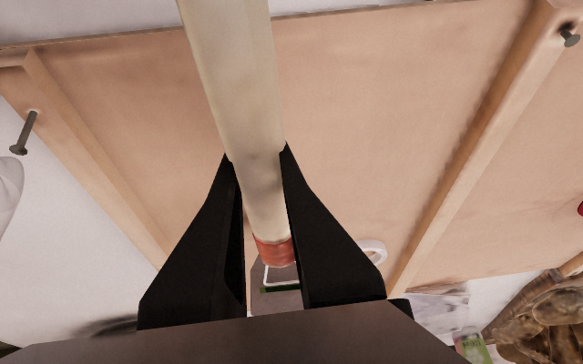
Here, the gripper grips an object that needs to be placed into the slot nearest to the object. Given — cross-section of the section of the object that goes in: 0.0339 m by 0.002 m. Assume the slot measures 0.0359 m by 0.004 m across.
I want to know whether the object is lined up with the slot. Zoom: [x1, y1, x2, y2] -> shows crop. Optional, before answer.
[230, 210, 350, 330]
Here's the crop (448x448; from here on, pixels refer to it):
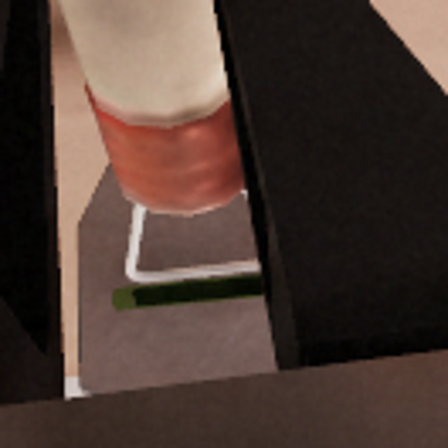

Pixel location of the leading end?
(212, 272)

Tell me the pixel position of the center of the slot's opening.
(217, 289)

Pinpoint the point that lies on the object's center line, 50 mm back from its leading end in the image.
(190, 172)

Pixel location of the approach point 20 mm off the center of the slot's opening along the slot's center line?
(210, 254)

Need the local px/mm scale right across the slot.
4.9

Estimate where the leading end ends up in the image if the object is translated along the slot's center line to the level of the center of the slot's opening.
(214, 285)

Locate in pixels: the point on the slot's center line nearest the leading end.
(214, 275)
